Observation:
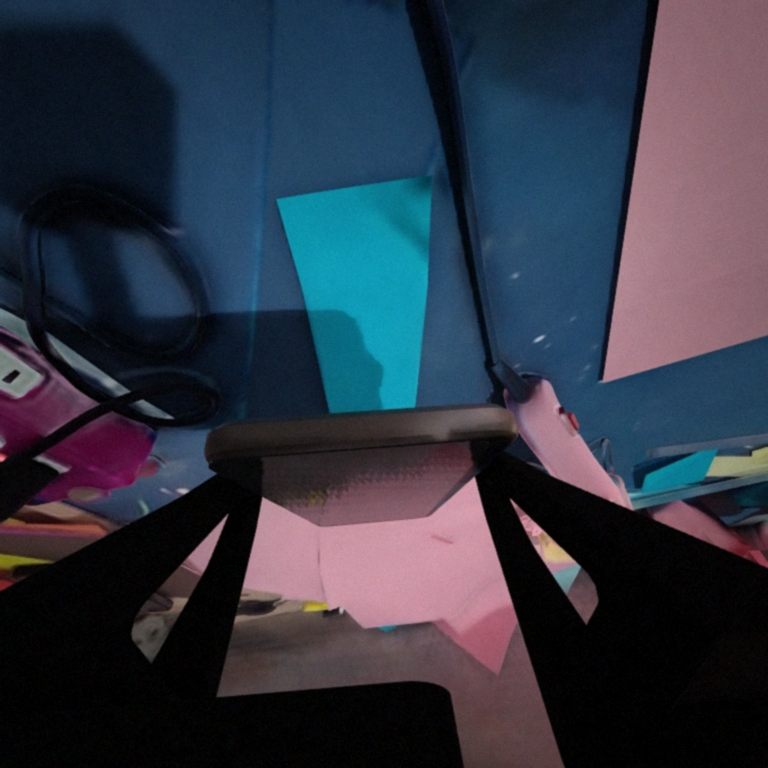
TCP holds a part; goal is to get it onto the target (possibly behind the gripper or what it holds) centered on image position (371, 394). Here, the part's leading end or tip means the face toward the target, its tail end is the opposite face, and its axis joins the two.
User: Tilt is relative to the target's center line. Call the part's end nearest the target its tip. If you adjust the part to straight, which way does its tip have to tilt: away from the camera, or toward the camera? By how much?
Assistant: Away from the camera, 17 degrees
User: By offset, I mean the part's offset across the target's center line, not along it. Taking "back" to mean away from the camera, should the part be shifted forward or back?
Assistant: forward
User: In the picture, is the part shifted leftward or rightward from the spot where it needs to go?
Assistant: It's shifted leftward.
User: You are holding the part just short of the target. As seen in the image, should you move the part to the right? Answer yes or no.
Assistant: Yes
